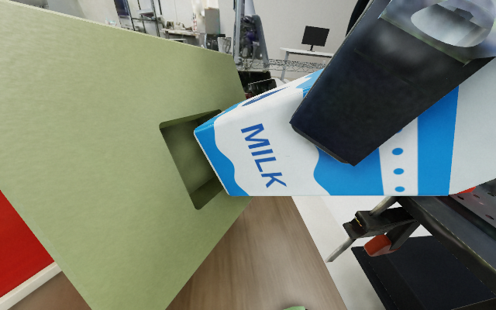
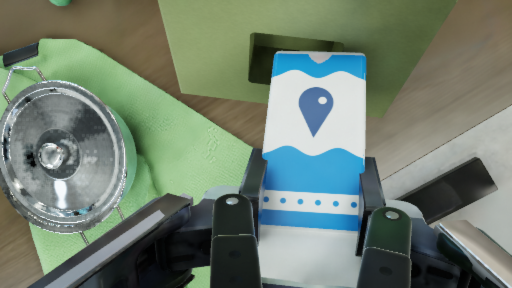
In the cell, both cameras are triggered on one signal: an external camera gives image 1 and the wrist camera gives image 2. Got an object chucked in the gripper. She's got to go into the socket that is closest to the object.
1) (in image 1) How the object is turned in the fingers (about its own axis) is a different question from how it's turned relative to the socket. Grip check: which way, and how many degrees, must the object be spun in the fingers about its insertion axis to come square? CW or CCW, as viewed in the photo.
CW 4°
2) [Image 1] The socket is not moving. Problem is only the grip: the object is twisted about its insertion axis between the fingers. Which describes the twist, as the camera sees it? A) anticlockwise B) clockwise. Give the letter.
A
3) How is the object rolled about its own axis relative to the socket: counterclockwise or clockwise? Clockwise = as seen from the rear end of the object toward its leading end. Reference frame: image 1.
Counterclockwise
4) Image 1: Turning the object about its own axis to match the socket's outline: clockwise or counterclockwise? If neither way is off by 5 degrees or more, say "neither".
Clockwise
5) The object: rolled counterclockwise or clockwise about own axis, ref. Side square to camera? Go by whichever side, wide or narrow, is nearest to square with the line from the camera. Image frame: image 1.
Counterclockwise
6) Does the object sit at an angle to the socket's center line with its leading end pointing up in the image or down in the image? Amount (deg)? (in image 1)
0 degrees
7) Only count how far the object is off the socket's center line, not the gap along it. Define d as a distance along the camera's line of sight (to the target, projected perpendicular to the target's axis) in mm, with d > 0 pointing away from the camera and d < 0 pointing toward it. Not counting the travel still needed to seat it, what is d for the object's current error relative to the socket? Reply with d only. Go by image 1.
13
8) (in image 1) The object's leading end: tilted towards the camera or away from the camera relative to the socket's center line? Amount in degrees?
Towards, 1 degree
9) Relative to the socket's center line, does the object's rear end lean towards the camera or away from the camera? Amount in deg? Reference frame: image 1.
Away, 1 degree
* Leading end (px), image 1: [229, 148]
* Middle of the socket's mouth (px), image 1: [210, 153]
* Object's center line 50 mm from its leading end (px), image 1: [325, 127]
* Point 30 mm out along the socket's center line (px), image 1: [262, 141]
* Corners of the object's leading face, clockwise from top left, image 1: [189, 131], [231, 106], [254, 158], [226, 196]
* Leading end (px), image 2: [319, 73]
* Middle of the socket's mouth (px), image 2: [292, 64]
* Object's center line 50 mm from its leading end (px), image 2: [312, 175]
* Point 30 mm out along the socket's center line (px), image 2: [285, 122]
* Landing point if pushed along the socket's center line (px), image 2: [319, 70]
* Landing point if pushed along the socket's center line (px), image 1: [226, 148]
